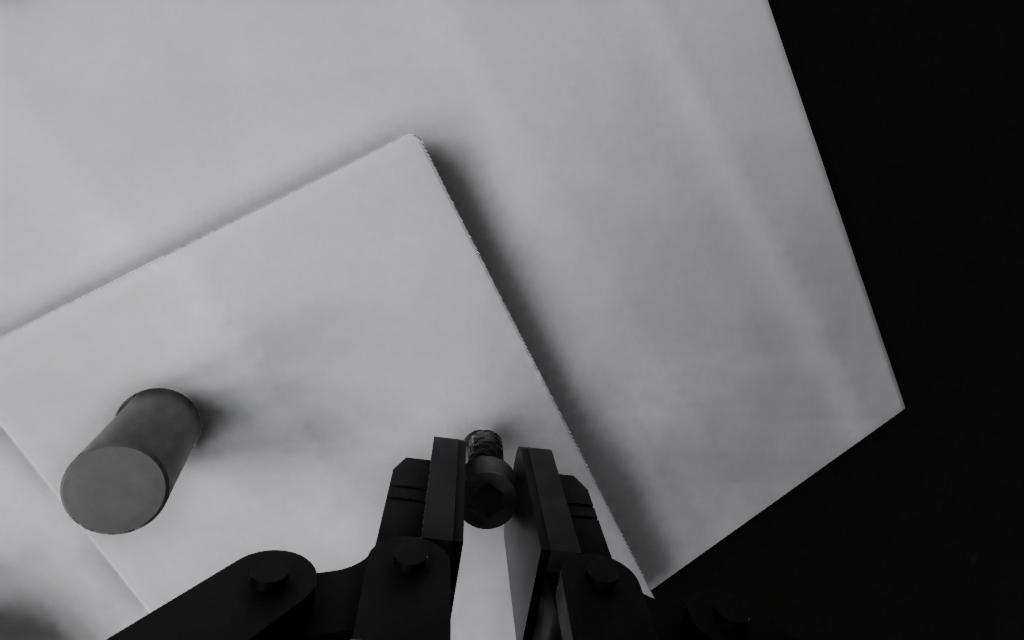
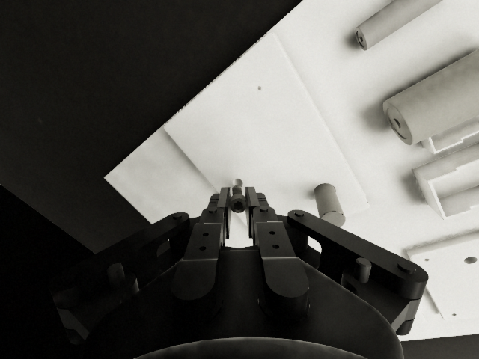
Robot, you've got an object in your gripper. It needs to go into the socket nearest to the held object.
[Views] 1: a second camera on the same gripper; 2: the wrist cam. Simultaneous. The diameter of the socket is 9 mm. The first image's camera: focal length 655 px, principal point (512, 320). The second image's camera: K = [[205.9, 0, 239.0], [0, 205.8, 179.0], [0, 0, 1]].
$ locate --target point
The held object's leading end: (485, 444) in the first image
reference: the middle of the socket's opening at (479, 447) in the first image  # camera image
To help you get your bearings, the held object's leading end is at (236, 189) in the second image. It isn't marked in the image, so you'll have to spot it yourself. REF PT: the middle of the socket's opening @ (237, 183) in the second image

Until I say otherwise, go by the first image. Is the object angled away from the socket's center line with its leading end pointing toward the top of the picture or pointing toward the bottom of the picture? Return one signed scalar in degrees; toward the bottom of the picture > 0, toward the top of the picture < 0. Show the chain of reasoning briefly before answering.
Leading end at (485, 444)
20 mm back along its center line: (486, 482)
If it were straight, that would be at (510, 474)
The difference has a component of 6.8 px toward the bottom of the picture
At about 4.46 px/mm, that's 6.8 / 4.46 = 1.5 mm
Its back end leans asin(1.5 / 20) = 4° that way, so its leading end points toward the top of the picture
Final answer: -4
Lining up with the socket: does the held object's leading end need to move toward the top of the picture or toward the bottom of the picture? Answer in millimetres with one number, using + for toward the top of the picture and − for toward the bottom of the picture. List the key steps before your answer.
Leading end at (485, 444), socket at (479, 447)
Gap along the axis ≈ 5.9 mm
Pushed straight in, it lands at (479, 437)
Its miss has a component of 10.6 px toward the top of the picture
Scale that way ≈ 3.82 px/mm
Offset = 10.6 / 3.82 = 2.8 mm
Final answer: -2.8
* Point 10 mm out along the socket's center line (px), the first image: (490, 461)
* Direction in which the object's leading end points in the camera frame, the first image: [-0.05, -0.22, 0.97]
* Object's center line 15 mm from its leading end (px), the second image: (237, 197)
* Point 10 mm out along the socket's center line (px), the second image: (235, 189)
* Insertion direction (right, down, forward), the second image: [0.19, -0.49, 0.85]
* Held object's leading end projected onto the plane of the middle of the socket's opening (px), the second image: (238, 185)
